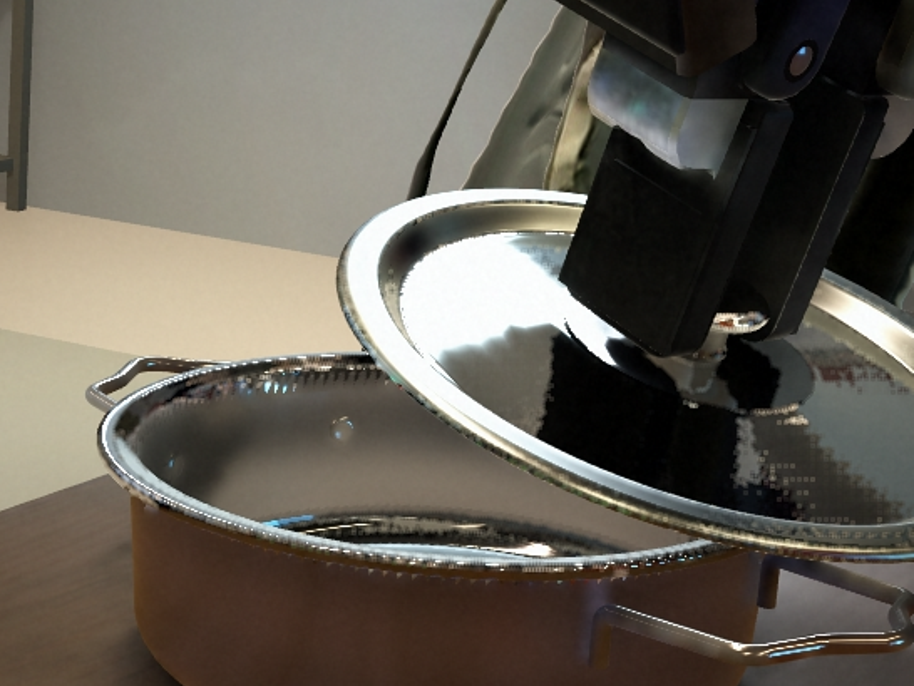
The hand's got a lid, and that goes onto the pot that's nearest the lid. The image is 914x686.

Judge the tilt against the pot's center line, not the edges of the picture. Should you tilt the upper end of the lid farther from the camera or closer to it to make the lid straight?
farther
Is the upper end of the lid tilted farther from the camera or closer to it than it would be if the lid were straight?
closer
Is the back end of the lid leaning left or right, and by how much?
Right, 12°
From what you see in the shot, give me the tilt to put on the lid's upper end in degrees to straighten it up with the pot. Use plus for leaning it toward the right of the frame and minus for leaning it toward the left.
-12°
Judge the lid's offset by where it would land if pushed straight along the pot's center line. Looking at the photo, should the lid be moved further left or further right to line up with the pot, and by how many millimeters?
Further left, 30.4 mm
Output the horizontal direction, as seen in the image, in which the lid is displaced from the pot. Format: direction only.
right
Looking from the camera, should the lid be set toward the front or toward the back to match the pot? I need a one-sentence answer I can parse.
It should be set toward the front.
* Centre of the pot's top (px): [454, 441]
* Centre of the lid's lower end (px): [680, 367]
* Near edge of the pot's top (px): [422, 563]
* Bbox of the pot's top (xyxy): [95, 351, 812, 567]
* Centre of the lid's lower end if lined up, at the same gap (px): [460, 354]
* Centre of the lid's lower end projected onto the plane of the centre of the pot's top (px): [671, 454]
